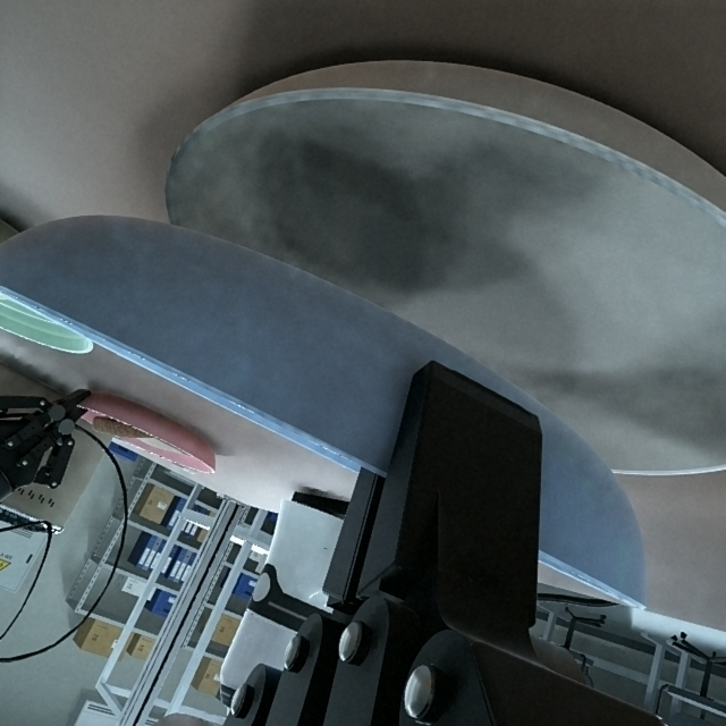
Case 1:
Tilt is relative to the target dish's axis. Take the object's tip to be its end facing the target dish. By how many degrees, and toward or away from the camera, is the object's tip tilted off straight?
10 degrees, toward the camera.

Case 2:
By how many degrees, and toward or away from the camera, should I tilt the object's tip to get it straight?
10 degrees, away from the camera.

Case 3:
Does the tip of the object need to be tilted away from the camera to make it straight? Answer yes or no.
yes

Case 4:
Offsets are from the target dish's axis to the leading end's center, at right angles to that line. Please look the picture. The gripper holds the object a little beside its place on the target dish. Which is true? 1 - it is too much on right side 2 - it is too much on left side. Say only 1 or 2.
2

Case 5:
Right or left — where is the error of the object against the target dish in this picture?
Left

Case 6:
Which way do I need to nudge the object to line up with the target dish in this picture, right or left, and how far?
Right, 28.2 mm

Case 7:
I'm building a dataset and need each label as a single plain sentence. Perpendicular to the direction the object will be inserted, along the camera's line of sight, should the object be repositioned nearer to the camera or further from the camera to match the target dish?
It should be repositioned further from the camera.

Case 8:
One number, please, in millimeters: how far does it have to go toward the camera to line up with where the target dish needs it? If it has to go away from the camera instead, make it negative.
-1.6 mm

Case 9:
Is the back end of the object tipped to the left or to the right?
left

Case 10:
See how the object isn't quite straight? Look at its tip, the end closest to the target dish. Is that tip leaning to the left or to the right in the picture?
Right

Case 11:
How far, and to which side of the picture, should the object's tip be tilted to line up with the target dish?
3° to the left
